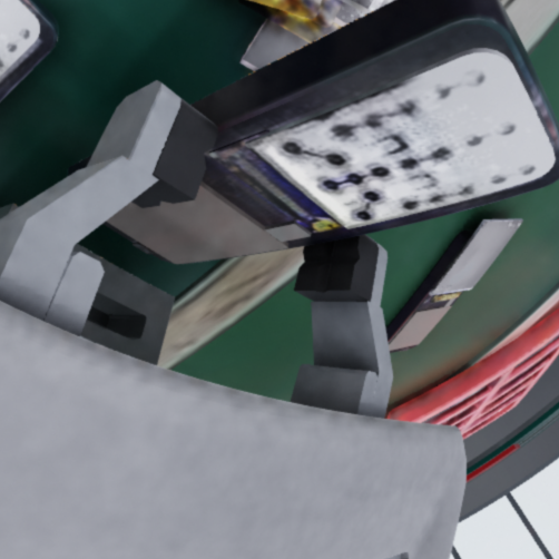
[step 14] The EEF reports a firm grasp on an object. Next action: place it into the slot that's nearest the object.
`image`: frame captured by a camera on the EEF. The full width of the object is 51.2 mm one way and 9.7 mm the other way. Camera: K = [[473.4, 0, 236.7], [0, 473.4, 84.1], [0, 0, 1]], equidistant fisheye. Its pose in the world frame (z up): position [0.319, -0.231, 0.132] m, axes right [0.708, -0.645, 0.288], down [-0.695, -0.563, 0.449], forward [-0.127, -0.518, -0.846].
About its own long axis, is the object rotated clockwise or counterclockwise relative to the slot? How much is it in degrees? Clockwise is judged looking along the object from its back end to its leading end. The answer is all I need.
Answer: clockwise, 2 degrees
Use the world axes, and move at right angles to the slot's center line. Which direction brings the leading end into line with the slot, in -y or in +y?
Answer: -y
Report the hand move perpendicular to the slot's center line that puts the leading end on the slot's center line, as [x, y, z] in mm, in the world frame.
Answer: [-14.7, -6.0, 22.6]
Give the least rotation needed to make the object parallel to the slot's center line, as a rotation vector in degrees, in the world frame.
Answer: [2, 2, -4]
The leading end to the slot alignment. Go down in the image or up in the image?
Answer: down
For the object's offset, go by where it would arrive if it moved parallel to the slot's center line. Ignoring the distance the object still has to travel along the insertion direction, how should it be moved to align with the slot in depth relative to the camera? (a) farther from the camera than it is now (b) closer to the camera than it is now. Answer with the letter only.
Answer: b
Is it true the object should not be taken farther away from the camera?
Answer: Yes
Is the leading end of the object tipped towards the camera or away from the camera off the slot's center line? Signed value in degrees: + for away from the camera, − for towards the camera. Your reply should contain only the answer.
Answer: 5
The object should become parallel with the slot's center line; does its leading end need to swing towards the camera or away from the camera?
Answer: towards
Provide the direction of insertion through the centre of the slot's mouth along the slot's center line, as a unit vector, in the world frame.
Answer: [-0.84, 0.00, -0.54]
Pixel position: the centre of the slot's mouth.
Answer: (87, 303)
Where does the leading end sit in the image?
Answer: (117, 221)
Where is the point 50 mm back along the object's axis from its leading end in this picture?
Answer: (217, 195)
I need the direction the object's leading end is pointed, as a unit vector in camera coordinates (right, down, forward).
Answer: [-0.69, 0.35, 0.63]
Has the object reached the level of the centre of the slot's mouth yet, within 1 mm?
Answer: no
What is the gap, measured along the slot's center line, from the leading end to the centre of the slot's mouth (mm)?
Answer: 15.3 mm
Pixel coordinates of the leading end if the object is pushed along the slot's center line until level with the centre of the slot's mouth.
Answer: (93, 227)
